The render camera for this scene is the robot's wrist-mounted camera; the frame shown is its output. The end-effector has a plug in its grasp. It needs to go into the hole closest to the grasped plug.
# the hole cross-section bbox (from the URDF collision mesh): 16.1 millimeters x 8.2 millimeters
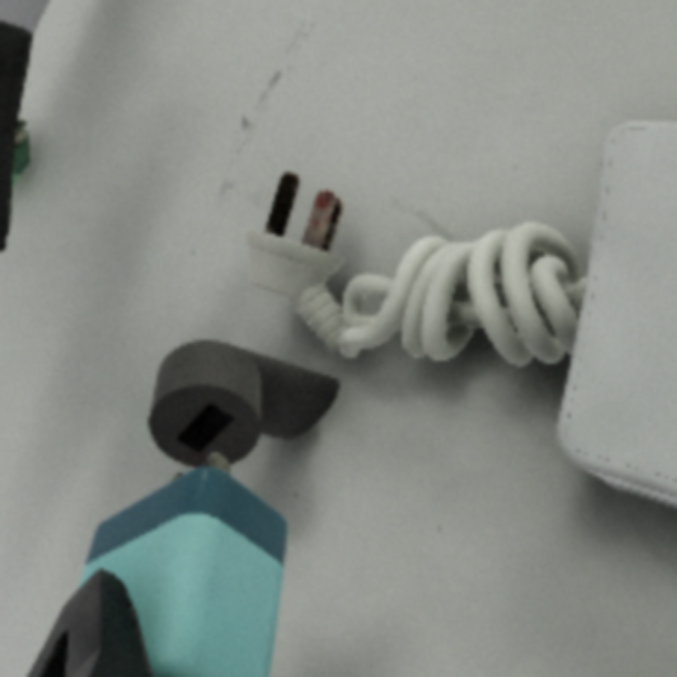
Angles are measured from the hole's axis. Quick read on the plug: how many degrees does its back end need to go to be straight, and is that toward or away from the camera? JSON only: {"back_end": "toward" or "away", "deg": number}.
{"back_end": "toward", "deg": 6}
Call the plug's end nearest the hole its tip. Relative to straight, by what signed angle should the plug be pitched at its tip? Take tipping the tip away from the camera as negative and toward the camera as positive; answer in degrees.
-6°
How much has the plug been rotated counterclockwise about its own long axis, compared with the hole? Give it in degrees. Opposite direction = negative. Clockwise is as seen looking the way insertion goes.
-9
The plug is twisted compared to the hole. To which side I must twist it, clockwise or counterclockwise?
Counterclockwise
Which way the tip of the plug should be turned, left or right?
It should be turned to the left.
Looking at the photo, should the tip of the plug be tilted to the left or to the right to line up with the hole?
To the left.
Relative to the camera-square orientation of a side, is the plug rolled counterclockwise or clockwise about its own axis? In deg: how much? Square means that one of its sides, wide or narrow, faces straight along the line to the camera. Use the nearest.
Clockwise, 35 degrees
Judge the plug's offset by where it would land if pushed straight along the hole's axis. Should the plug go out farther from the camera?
Yes
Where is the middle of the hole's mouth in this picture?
(204, 428)
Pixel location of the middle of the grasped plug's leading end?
(201, 467)
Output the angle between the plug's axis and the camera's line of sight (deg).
51 degrees
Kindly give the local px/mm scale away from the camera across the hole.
2.8
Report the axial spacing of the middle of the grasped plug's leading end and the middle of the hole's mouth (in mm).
25.0 mm
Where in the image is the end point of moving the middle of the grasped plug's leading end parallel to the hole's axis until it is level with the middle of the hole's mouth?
(207, 400)
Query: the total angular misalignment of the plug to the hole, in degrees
8 degrees
